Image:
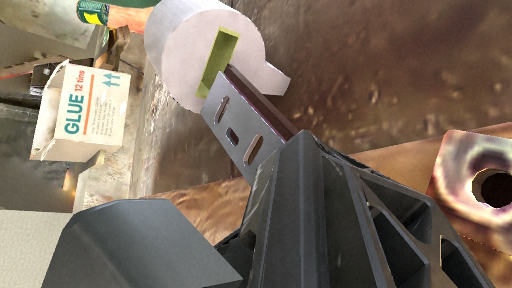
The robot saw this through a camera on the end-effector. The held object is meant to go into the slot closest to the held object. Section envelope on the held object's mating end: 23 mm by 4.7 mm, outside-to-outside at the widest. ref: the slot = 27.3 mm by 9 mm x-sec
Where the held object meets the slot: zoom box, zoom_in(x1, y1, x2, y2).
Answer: zoom_in(90, 20, 320, 250)
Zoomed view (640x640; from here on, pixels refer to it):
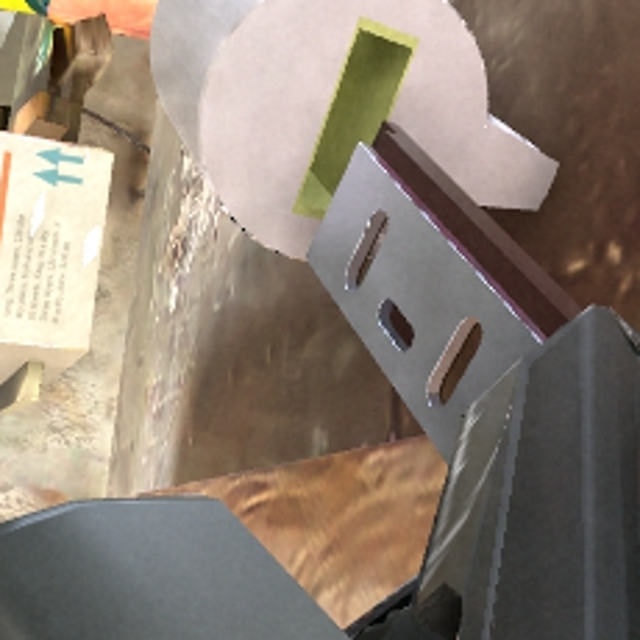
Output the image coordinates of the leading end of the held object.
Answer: [349, 192]
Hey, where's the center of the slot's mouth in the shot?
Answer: [353, 127]
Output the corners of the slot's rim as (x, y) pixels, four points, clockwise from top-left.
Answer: [359, 28], [413, 48], [348, 216], [295, 203]
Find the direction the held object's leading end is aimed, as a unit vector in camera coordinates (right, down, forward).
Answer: [-0.47, -0.58, 0.67]
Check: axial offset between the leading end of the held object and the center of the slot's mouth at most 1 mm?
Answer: No
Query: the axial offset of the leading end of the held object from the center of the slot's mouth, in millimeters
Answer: 10.4 mm
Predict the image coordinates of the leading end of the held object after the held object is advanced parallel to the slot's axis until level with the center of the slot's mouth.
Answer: [326, 166]
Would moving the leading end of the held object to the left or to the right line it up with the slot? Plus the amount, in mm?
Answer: Right, 4.6 mm
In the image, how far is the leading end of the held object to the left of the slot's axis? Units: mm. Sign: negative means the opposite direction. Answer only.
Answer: 4.6
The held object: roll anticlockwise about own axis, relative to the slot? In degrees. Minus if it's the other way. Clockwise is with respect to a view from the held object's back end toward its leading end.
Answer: -2
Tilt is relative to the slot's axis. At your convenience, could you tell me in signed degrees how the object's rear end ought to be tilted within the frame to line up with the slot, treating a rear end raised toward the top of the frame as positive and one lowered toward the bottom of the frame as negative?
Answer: +6°
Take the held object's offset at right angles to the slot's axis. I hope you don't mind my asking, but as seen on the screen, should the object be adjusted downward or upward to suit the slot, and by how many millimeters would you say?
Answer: Upward, 5.3 mm
